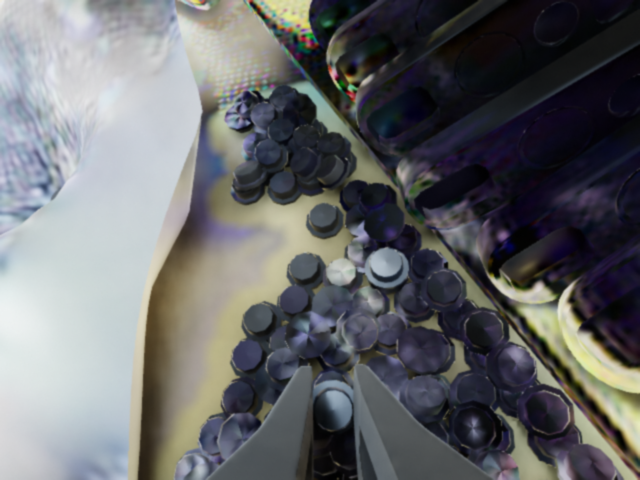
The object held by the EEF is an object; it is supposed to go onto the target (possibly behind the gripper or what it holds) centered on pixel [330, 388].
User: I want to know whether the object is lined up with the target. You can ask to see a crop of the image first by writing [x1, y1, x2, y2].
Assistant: [270, 340, 410, 480]
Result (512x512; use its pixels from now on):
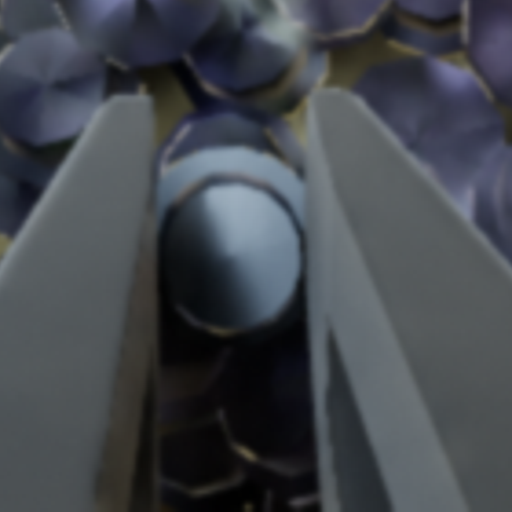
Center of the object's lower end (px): [229, 243]
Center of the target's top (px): [222, 178]
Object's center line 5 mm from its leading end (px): [232, 256]
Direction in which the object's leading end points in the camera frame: [-0.01, 0.18, 0.98]
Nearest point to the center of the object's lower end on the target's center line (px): [205, 158]
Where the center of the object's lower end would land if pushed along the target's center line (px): [245, 258]
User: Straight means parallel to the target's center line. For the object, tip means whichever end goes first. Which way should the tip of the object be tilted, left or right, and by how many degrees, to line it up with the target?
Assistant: Right, 10.5 degrees
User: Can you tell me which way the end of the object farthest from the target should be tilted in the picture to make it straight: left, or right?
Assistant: Left
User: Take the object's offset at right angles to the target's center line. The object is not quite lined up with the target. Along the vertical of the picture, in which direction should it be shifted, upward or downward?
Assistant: Upward
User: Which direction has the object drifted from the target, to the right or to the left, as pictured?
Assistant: It has drifted to the right.
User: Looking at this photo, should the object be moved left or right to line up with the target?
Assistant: It should be moved left.
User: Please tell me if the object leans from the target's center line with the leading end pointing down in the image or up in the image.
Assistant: Up
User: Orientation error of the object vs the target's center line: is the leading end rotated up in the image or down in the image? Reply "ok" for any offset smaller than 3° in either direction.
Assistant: Up
